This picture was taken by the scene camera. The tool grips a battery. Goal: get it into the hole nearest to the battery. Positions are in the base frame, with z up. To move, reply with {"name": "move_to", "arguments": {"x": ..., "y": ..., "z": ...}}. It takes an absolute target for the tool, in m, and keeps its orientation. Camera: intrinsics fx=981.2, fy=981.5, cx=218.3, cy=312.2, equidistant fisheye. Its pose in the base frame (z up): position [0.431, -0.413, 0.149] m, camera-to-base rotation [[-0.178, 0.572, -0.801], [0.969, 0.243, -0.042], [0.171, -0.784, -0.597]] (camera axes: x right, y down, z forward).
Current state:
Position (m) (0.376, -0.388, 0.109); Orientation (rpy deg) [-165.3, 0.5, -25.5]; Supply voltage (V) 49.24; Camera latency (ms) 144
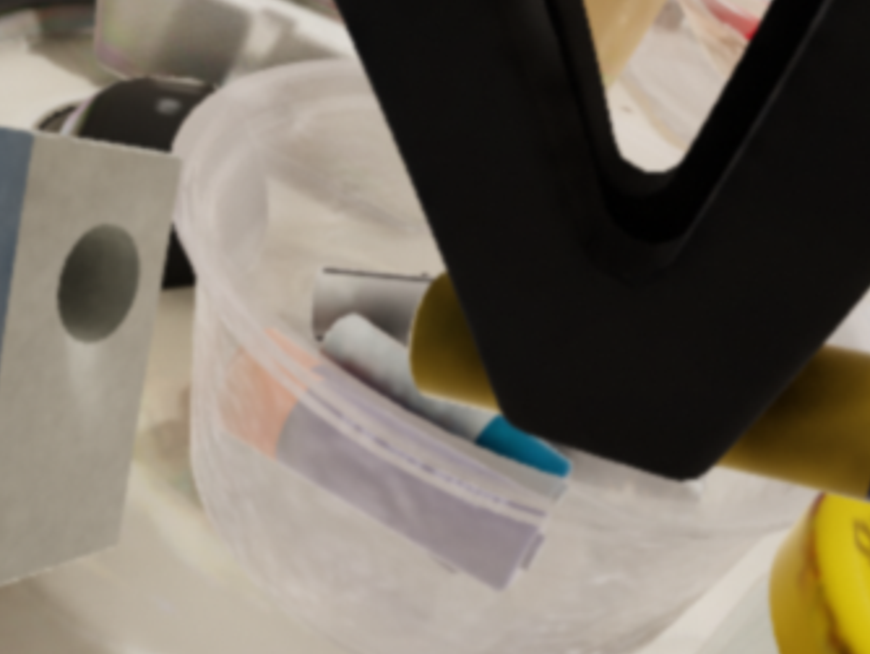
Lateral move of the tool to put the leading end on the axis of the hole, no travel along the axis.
{"name": "move_to", "arguments": {"x": 0.382, "y": -0.391, "z": 0.109}}
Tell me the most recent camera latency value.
144 ms
